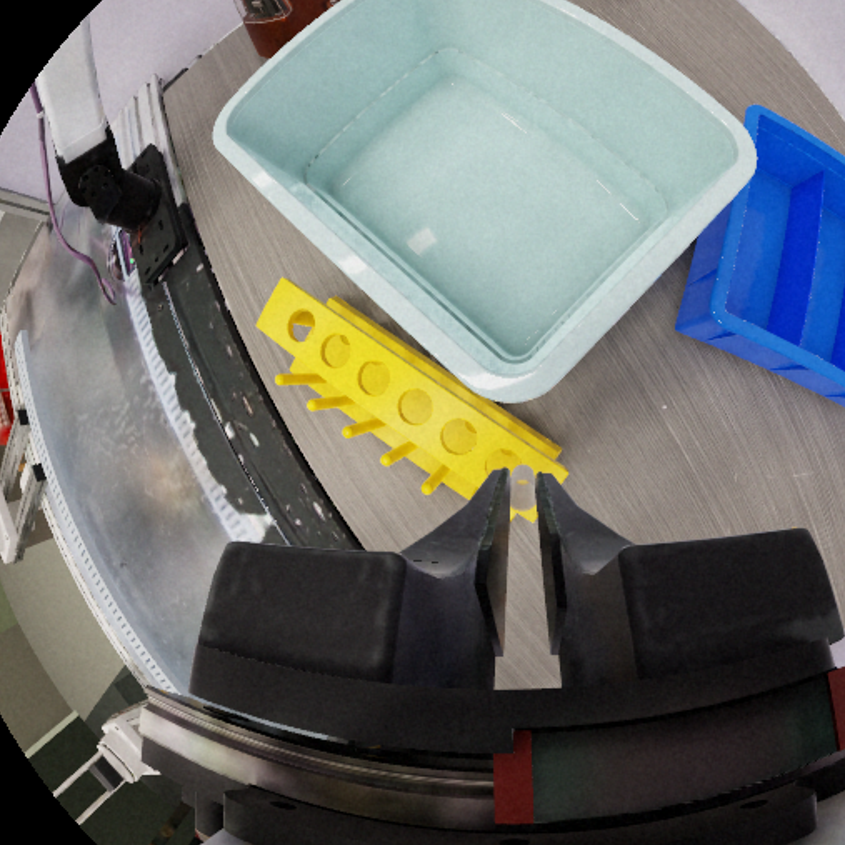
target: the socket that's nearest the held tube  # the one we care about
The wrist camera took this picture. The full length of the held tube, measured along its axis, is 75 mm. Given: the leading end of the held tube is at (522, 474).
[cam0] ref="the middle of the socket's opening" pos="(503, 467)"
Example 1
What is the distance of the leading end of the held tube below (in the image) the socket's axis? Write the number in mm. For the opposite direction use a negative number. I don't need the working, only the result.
-2

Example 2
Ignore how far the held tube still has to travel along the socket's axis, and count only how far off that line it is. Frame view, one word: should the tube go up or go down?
down

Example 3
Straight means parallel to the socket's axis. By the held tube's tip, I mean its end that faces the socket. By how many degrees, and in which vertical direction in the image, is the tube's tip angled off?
8° down

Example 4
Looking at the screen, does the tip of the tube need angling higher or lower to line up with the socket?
Higher
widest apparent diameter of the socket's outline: 37 px
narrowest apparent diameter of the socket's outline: 35 px
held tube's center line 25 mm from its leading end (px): (522, 479)
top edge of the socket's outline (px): (503, 449)
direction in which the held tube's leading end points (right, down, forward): [-0.01, 0.02, 1.00]
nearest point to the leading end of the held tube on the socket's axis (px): (500, 477)
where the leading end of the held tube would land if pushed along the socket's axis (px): (523, 464)
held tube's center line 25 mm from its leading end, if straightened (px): (522, 486)
